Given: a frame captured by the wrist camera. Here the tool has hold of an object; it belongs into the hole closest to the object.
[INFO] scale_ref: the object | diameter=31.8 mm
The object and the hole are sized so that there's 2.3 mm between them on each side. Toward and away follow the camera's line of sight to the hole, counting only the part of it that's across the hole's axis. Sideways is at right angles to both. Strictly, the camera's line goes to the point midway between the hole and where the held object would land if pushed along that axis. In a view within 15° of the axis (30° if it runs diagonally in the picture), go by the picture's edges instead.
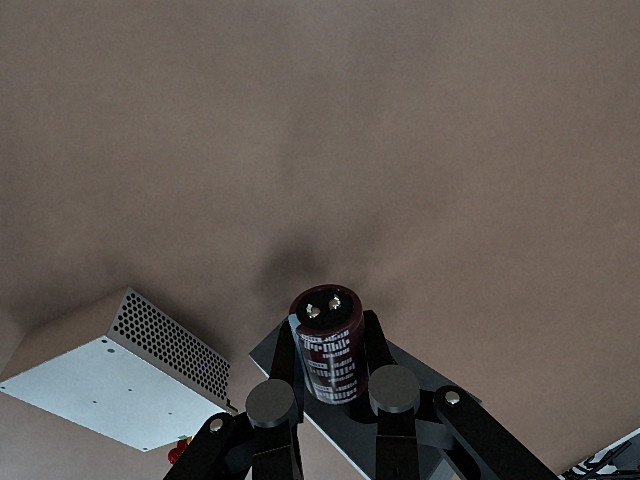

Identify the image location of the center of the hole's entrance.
(369, 387)
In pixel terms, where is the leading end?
(337, 375)
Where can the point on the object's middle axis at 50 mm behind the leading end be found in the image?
(323, 300)
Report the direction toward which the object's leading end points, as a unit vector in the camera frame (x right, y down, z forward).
[0.15, 0.82, 0.55]
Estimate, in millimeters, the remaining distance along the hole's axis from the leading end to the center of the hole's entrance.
20.7 mm
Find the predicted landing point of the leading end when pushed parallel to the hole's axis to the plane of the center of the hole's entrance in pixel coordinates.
(349, 394)
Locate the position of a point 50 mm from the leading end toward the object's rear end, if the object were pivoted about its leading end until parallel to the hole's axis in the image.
(302, 316)
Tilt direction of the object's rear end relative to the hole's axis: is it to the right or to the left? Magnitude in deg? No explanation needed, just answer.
Right, 12.2°
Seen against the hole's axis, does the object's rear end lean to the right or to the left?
Right
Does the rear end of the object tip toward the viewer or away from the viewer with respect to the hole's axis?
Away
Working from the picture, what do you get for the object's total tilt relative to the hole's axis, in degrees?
12.6°
